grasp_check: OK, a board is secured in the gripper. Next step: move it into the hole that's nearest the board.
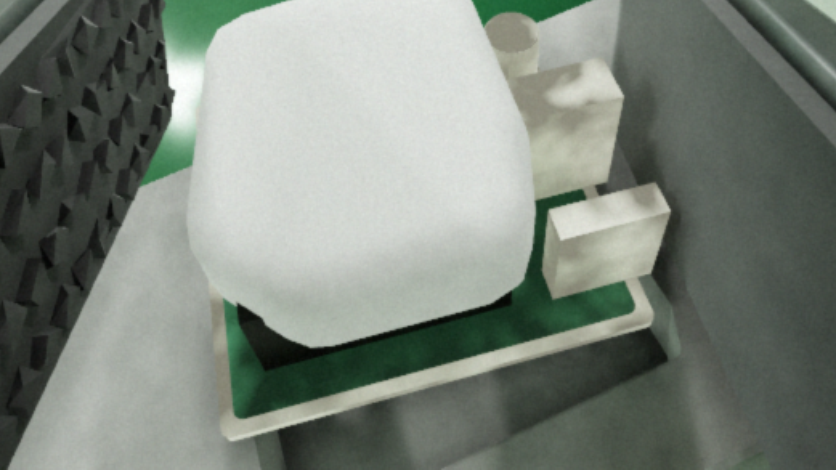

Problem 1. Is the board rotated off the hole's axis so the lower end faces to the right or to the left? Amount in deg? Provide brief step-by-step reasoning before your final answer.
Lower end at [404, 205]
20 mm back along its center line: [387, 94]
If it were straight, that would be at [364, 86]
The difference has a component of 19.8 px to the right
At about 11.01 px/mm, that's 19.8 / 11.01 = 1.8 mm
Its top leans asin(1.8 / 20) = 5° that way, so its lower end points to the left
Answer: Left, 5 deg
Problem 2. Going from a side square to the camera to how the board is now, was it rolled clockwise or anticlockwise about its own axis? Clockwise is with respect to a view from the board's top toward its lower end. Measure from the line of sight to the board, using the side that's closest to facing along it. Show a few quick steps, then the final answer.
Across its lower end, its midline runs from [210, 255] to [590, 158]
Square to the camera, that would run from [209, 235] to [598, 176]
So it's rolled about 6° anticlockwise
Answer: Anticlockwise
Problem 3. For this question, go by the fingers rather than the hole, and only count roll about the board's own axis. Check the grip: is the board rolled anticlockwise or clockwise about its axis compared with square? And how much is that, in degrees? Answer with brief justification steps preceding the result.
Across its lower end, its midline runs from [210, 255] to [590, 158]
Square in the fingers, that would run from [211, 214] to [603, 196]
So it's rolled about 13° anticlockwise
Answer: Anticlockwise, 13 deg
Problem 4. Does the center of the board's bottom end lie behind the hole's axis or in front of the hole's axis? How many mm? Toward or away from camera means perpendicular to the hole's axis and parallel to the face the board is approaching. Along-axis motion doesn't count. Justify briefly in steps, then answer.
Lower end at [404, 205], hole at [420, 269]
Gap along the axis ≈ 8.6 mm
Pushed straight in, it lands at [418, 246]
Its miss has a component of 22.6 px away from the viewer
Scale that way ≈ 7.89 px/mm
Offset = 22.6 / 7.89 = 2.9 mm
Answer: Behind, 2.9 mm
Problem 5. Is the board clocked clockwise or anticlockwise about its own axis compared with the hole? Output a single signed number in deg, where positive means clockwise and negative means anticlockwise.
7
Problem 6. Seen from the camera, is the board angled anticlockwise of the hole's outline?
No
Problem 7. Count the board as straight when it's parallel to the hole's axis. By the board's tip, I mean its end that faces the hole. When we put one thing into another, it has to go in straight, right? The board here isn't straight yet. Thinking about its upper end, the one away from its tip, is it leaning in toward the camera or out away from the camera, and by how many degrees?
In toward the camera, 5 degrees.
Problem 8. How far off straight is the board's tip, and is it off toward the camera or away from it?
5°, away from the camera
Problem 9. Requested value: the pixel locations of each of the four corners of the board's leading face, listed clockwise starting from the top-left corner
[198, 114], [531, 34], [669, 323], [225, 446]
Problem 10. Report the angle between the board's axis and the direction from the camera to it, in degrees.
30 deg
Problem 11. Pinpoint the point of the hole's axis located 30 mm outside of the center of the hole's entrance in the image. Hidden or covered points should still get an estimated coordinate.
[361, 101]
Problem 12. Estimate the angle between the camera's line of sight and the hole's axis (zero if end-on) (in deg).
30 deg
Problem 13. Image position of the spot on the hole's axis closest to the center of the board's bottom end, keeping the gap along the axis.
[406, 229]
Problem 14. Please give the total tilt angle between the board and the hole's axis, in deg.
7 deg
